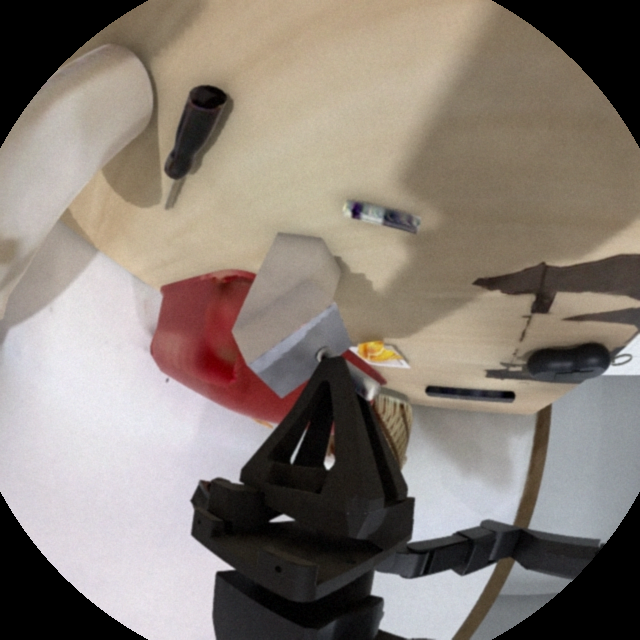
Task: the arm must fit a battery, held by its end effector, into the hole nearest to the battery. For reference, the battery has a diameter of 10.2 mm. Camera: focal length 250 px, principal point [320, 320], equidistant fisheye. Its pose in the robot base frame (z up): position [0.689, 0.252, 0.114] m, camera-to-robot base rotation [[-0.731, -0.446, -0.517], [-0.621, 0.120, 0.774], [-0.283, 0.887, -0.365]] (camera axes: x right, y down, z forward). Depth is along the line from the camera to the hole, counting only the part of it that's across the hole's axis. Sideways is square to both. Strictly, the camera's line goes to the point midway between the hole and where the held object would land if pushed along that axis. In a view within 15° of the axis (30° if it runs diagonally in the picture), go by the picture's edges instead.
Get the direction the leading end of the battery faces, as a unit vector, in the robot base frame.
[0.16, 0.89, -0.42]
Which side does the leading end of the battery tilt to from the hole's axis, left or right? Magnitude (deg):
8° left
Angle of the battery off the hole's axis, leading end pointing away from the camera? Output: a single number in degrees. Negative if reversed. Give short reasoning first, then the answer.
If it were straight, the battery would be seen about 51° from end-on
It's seen about 45° from end-on
Its tail end leans 51 - 45 = 6° towards the camera, so its leading end points away from the camera
So: +6
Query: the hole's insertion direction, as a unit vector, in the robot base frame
[0.23, 0.80, -0.55]
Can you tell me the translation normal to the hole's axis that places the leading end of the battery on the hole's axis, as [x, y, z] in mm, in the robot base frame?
[-0.3, 0.3, 0.2]
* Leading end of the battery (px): [323, 353]
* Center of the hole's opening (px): [322, 354]
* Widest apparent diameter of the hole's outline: 19 px
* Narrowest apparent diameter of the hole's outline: 12 px
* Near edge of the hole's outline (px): [318, 349]
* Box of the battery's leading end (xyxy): [316, 346, 330, 361]
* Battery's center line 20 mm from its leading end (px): [343, 369]
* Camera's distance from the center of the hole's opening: 15.2 cm
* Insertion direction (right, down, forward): [-0.51, -0.50, 0.70]
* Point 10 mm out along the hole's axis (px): [331, 364]
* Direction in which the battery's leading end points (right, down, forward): [-0.55, -0.34, 0.76]
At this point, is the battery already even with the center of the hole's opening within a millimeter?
Yes
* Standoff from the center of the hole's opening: 0.4 mm
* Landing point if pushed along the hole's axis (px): [322, 353]
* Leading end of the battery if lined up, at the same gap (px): [323, 354]
